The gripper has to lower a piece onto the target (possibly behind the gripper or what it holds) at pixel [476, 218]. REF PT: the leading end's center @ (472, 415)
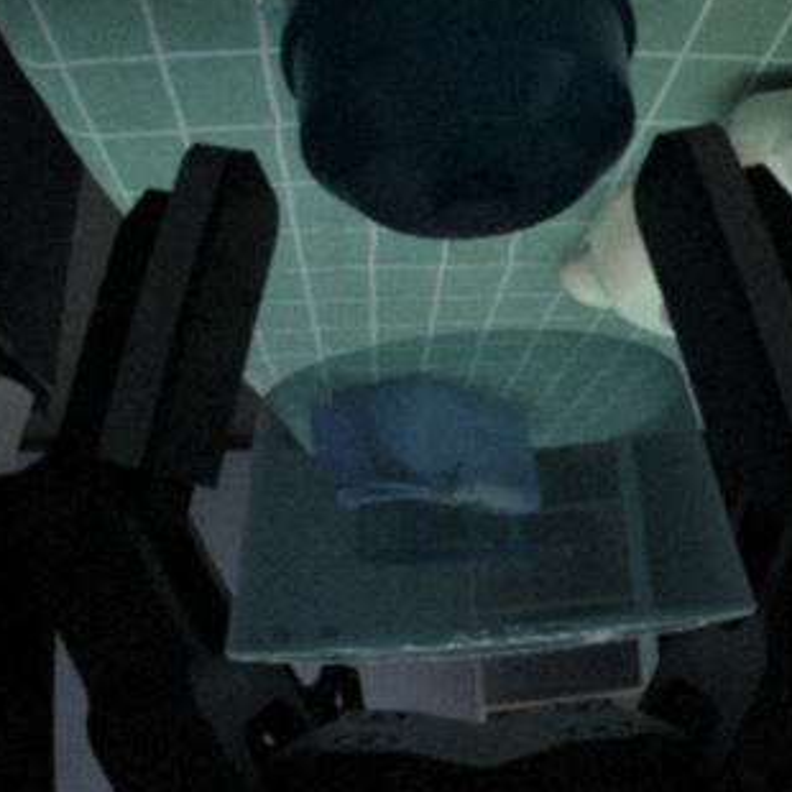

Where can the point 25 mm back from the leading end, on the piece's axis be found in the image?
(491, 638)
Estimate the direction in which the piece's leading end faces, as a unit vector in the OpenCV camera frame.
[-0.07, -0.85, 0.52]
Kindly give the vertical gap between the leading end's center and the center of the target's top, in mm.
23.4 mm
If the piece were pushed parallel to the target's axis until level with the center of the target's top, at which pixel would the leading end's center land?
(456, 229)
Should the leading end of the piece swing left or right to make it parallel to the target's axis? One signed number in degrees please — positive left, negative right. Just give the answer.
0
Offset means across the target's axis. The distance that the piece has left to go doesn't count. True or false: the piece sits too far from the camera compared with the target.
True
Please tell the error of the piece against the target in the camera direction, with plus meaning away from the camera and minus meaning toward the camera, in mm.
+2.5 mm
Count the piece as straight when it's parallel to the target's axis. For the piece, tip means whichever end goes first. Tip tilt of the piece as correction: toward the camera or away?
As correction, the tip should be tilted 4° toward the camera.
